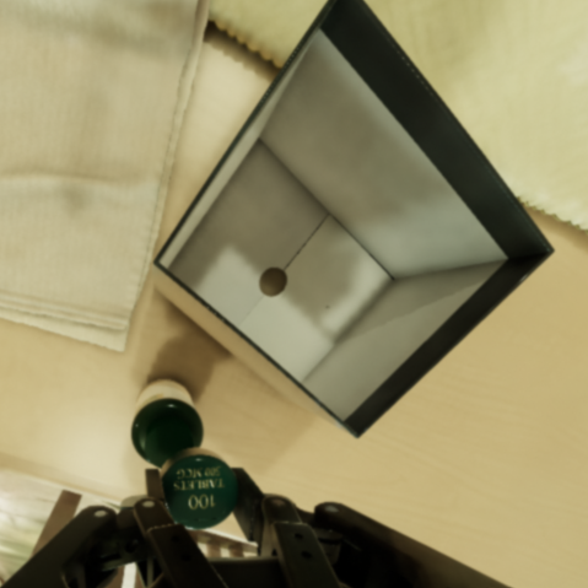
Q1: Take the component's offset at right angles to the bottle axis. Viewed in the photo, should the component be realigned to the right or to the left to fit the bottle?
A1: Left
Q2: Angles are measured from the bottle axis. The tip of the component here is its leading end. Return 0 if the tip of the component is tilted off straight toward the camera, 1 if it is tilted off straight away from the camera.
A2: 1
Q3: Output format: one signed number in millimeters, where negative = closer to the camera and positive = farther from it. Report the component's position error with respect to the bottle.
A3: 9.6
